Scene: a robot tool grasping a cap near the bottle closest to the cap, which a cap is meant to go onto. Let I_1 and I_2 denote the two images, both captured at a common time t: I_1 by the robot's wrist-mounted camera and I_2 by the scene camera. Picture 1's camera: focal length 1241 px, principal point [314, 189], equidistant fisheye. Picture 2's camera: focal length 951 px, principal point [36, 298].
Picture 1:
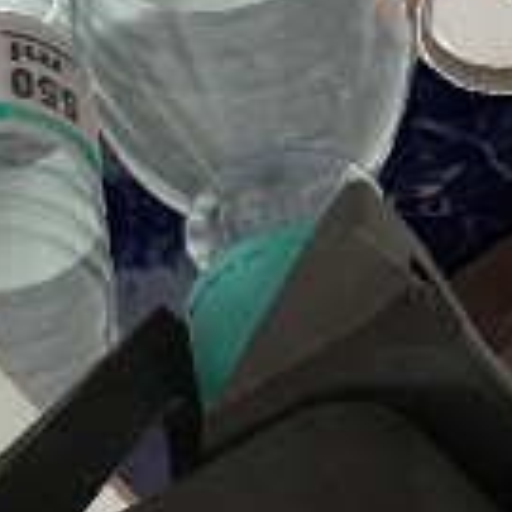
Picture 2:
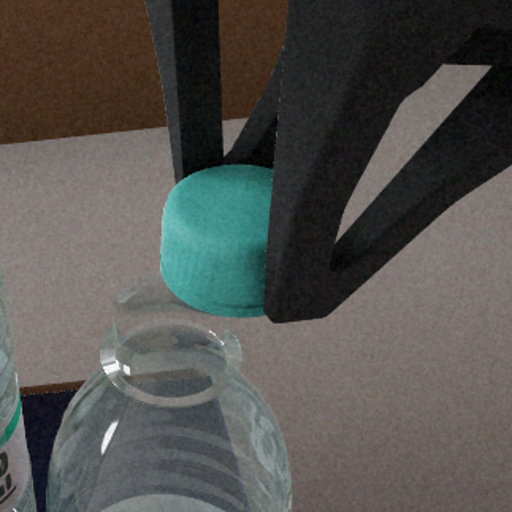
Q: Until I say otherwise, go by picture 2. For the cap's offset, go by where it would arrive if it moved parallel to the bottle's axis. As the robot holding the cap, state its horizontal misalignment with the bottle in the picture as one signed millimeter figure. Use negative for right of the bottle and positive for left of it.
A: -13 mm
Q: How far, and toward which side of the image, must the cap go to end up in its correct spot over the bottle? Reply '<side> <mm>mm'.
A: left 13mm
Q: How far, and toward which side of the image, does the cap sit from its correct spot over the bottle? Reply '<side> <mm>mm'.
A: right 13mm
